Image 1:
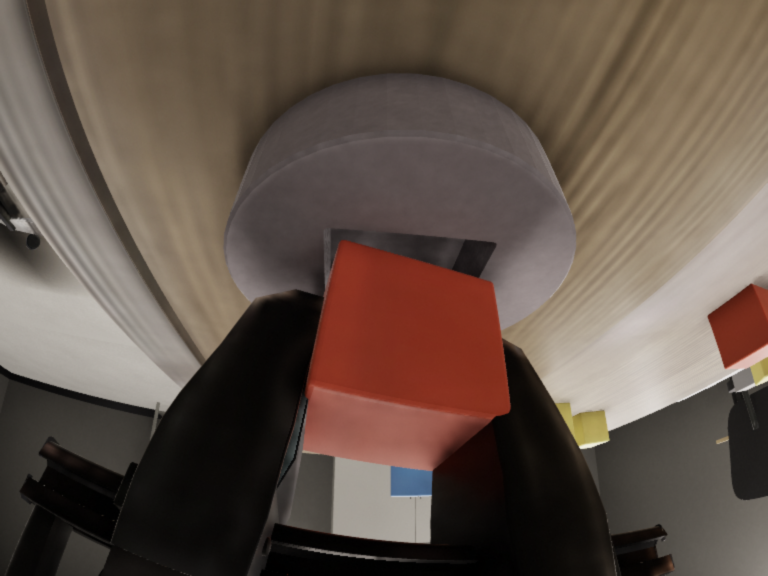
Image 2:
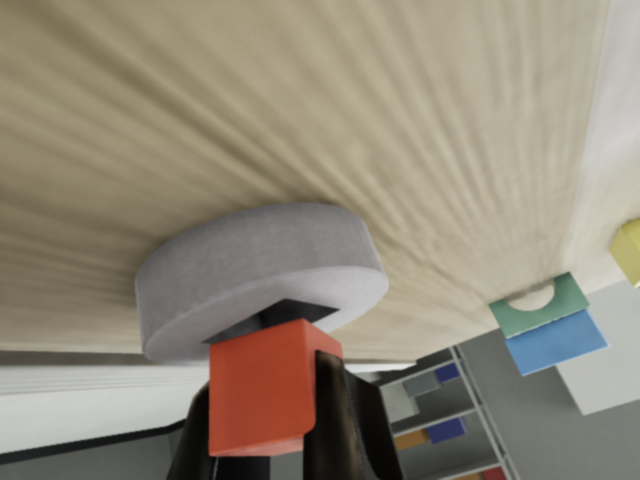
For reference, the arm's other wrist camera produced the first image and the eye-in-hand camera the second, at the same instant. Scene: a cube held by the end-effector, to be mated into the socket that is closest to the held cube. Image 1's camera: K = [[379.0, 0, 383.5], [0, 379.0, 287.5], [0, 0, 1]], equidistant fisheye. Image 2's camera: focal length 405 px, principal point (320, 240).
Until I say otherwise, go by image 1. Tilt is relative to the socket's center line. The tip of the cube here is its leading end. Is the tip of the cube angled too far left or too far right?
Too far right
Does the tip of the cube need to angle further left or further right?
Further left
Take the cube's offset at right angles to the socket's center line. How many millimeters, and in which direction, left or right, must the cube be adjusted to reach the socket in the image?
1 mm, right
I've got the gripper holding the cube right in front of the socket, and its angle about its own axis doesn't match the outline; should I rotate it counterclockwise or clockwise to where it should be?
Rotate it 10° counterclockwise.
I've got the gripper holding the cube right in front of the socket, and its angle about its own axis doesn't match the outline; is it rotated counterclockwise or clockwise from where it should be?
It's rotated 10° clockwise from where it should be.
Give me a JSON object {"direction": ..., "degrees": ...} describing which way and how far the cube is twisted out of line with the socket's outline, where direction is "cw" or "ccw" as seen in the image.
{"direction": "cw", "degrees": 10}
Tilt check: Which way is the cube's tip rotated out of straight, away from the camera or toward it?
The tip is rotated 10° away from the camera.
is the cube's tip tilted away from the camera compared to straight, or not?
yes
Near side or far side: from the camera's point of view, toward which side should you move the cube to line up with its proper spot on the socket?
Near side
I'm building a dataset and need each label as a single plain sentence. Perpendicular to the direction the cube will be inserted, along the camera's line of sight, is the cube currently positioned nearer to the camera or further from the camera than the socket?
It is positioned further from the camera.
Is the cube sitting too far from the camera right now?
Yes
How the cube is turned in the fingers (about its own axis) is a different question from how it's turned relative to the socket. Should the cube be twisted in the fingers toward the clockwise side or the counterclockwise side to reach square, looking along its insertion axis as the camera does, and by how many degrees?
the counterclockwise side, 6 degrees
